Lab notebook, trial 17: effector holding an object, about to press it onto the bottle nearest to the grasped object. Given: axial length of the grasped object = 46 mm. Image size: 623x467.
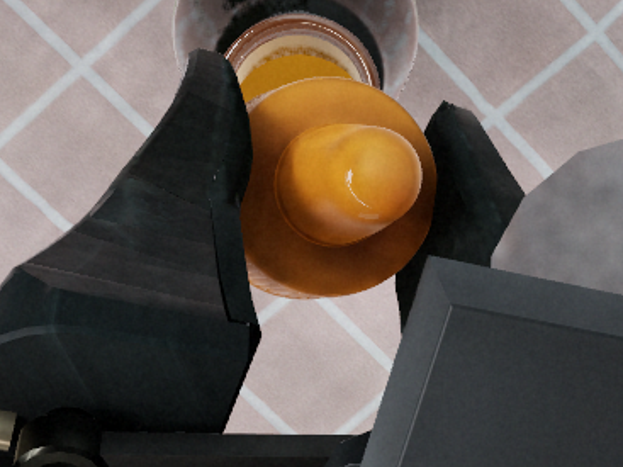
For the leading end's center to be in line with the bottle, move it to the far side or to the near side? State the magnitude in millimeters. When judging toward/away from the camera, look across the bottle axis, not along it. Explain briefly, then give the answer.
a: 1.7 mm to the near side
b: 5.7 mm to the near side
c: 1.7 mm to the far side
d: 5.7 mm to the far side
Leading end at (305, 191), bottle at (298, 124)
Gap along the axis ≈ 39.5 mm
Pushed straight on, it lands at (302, 114)
Its miss has a component of 9.2 px to the near side
Scale that way ≈ 5.38 px/mm
Offset = 9.2 / 5.38 = 1.7 mm
So: c
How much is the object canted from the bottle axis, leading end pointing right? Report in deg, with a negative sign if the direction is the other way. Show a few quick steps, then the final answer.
Leading end at (305, 191)
30 mm back along its center line: (350, 181)
If it were straight, that would be at (308, 273)
The difference has a component of 44.8 px right
At about 7.9 px/mm, that's 44.8 / 7.9 = 5.7 mm
Its tail end leans asin(5.7 / 30) = 11° that way, so its leading end points left
So: -11
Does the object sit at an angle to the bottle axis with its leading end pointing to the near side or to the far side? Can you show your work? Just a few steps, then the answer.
Leading end at (305, 191)
30 mm back along its center line: (350, 181)
If it were straight, that would be at (308, 273)
The difference has a component of 82.4 px to the near side
At about 7.35 px/mm, that's 82.4 / 7.35 = 11.2 mm
Its tail end leans asin(11.2 / 30) = 22° that way, so its leading end points to the far side
So: far side
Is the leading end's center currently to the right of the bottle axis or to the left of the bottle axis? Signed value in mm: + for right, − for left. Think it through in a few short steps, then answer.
Leading end at (305, 191), bottle at (298, 124)
Gap along the axis ≈ 39.5 mm
Pushed straight on, it lands at (302, 114)
Its miss has a component of 4.0 px right
Scale that way ≈ 5.64 px/mm
Offset = 4.0 / 5.64 = 0.7 mm
So: 0.7
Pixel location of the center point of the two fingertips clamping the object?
(321, 127)
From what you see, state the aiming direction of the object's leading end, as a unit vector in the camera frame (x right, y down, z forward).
[-0.27, 0.11, 0.96]
